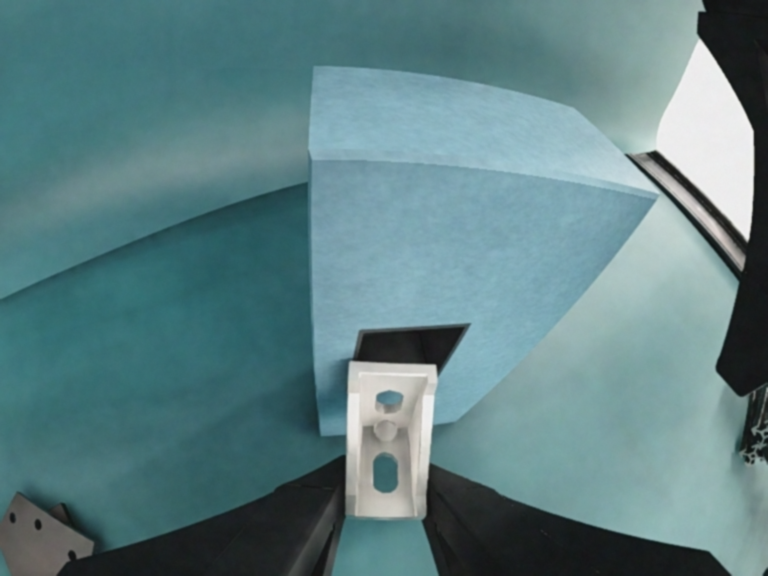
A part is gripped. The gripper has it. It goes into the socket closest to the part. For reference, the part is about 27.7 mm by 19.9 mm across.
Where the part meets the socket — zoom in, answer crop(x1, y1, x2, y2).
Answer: crop(290, 270, 570, 550)
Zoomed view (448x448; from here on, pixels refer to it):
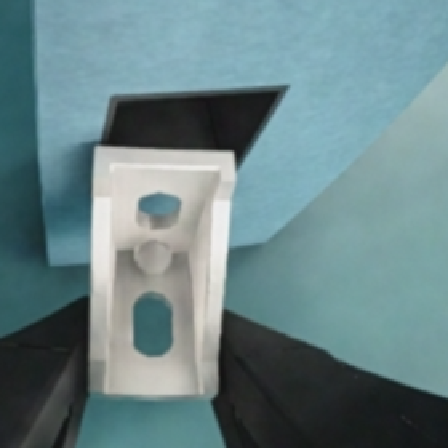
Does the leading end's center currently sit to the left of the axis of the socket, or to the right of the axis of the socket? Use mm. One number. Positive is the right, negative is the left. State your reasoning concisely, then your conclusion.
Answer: Leading end at [156, 202], socket at [179, 148]
Gap along the axis ≈ 6.4 mm
Pushed straight in, it lands at [150, 165]
Its miss has a component of 31.5 px to the left
Scale that way ≈ 6.52 px/mm
Offset = 31.5 / 6.52 = 4.8 mm
So: -4.8
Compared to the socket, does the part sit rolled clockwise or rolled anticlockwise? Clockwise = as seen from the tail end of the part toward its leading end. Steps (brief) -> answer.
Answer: Across its leading end, its midline runs from [91, 200] to [220, 203]
Matched to the socket, that would run from [91, 197] to [220, 205]
So it's rolled about 4° anticlockwise
So: anticlockwise
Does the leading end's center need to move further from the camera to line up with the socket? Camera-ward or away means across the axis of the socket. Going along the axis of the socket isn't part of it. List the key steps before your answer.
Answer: Leading end at [156, 202], socket at [179, 148]
Gap along the axis ≈ 6.4 mm
Pushed straight in, it lands at [150, 165]
Its miss has a component of 11.2 px further from the camera
Scale that way ≈ 2.53 px/mm
Offset = 11.2 / 2.53 = 4.4 mm
So: no
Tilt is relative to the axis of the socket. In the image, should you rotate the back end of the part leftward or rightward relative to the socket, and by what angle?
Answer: Rightward, 7°
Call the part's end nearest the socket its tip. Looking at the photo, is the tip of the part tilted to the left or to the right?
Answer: To the right.
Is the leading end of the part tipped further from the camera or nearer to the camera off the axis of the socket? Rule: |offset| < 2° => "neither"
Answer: further
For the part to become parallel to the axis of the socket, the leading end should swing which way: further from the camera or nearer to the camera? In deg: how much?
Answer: nearer, 13°
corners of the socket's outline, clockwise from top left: [112, 101], [285, 90], [225, 180], [96, 191]
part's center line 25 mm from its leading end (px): [158, 361]
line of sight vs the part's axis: 59°
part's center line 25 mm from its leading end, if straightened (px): [183, 364]
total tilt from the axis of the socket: 15°
